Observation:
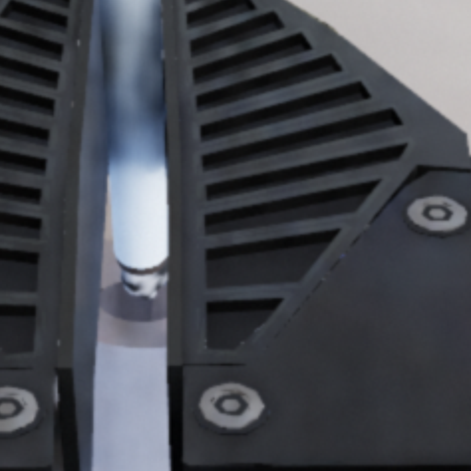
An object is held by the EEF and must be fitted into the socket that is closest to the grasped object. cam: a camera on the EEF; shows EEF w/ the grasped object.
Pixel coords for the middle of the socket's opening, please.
(139, 299)

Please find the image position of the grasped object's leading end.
(143, 290)

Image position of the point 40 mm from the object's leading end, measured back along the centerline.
(131, 33)

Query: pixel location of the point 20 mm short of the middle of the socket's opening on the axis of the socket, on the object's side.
(145, 152)

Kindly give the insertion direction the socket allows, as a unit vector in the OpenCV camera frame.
[-0.02, 0.93, 0.37]

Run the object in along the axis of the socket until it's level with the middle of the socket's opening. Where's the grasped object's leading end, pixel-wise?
(142, 307)

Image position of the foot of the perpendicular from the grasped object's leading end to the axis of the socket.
(140, 282)

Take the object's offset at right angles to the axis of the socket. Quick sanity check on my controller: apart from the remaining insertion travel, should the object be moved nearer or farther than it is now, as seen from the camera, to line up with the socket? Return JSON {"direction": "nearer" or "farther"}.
{"direction": "farther"}

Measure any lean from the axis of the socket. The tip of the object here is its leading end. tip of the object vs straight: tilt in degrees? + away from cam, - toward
+18°

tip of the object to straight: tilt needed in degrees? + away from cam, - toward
-18°

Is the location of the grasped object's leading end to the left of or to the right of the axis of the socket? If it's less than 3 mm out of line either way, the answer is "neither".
neither

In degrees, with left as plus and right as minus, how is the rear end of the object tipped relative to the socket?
+3°

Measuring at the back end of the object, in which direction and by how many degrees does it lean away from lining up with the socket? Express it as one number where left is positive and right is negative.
+3°
